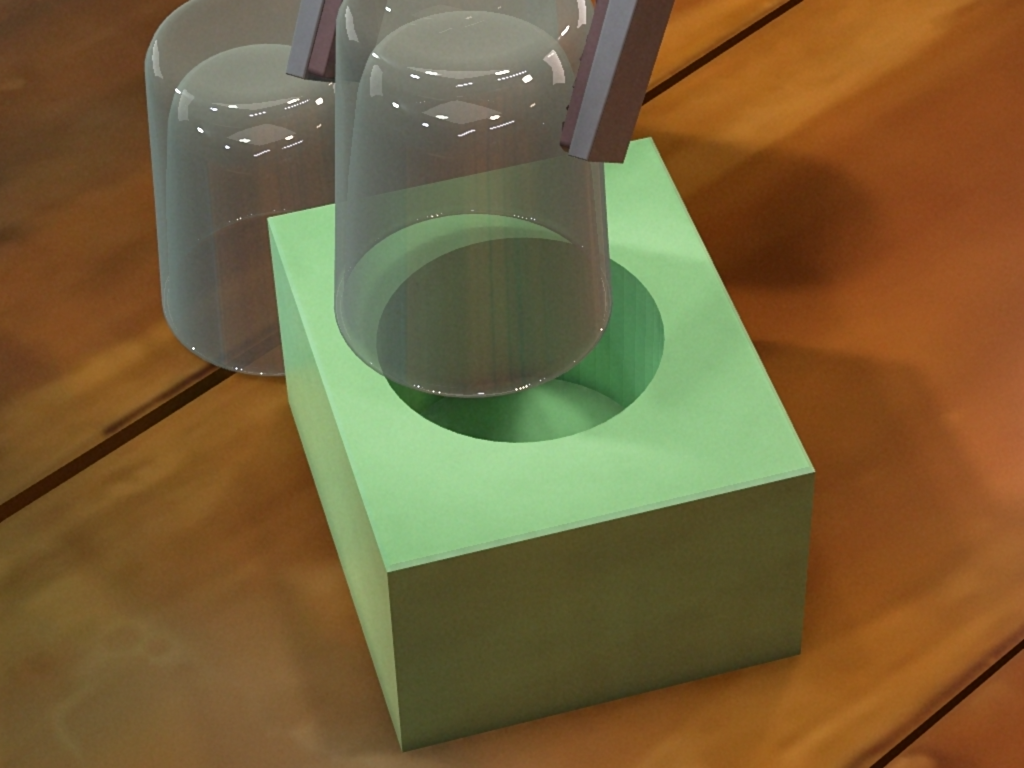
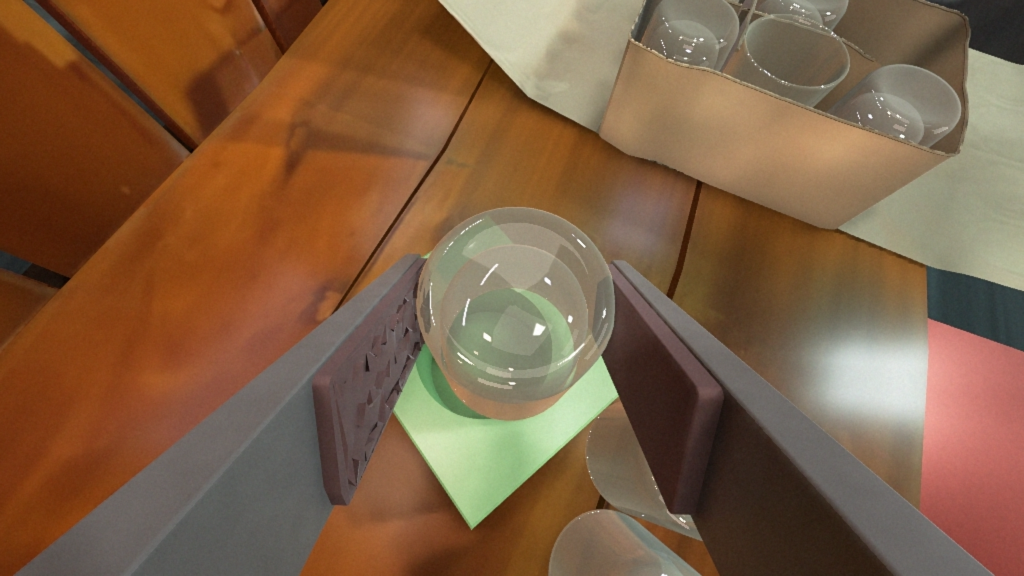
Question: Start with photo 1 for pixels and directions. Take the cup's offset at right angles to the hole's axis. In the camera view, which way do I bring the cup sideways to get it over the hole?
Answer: To the right
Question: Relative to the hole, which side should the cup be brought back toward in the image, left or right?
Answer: Right
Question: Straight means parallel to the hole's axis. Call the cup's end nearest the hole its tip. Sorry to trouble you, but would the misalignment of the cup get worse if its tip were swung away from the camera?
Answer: No
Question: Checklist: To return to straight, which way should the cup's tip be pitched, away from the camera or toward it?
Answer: The tip should be pitched 2° away from the camera.
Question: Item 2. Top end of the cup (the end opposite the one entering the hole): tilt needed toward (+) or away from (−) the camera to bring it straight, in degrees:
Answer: 2°
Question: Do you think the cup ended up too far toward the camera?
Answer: No
